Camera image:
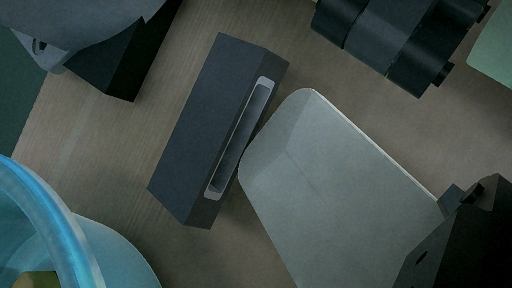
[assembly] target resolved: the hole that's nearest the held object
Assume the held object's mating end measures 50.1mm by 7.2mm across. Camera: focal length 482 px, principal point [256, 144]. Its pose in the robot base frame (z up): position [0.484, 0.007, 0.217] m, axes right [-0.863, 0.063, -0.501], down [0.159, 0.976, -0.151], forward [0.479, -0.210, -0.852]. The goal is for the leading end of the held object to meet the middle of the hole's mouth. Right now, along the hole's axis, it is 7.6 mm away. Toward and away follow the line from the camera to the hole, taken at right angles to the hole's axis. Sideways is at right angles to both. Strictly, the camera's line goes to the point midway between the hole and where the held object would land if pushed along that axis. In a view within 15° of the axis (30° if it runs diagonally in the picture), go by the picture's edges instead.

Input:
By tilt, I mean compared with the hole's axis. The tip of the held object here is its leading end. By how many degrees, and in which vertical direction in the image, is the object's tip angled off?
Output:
14° up
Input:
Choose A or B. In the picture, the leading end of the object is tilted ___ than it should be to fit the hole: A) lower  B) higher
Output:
B
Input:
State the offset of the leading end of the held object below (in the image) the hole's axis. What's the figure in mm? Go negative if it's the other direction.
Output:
-11.4
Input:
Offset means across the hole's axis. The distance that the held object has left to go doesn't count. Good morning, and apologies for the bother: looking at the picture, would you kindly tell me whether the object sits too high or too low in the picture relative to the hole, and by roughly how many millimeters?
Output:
Too high, by 11.4 mm
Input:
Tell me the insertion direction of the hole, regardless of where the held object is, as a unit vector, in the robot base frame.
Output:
[0.80, -0.54, -0.27]
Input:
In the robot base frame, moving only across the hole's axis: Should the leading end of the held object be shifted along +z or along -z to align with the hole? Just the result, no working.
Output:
+z
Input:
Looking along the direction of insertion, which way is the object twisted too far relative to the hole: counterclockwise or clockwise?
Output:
clockwise
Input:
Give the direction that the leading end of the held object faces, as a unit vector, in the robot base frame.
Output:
[0.60, -0.66, -0.45]
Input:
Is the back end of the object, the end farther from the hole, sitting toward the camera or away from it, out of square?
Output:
Toward the camera
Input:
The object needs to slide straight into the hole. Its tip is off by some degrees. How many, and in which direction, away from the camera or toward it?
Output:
10 degrees, away from the camera.
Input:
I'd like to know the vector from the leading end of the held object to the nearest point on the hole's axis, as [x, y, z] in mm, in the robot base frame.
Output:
[7.5, 8.0, 6.0]
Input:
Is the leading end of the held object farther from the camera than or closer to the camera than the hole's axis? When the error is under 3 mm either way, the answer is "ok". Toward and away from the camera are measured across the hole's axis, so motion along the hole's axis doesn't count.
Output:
farther
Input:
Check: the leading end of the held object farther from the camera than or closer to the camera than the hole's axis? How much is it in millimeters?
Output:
5.0 mm farther
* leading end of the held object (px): [269, 127]
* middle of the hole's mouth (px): [239, 139]
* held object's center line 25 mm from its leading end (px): [292, 156]
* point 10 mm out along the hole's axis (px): [252, 147]
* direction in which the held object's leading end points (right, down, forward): [-0.33, -0.48, 0.81]
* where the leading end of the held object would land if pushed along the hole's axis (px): [259, 121]
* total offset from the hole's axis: 12.5 mm
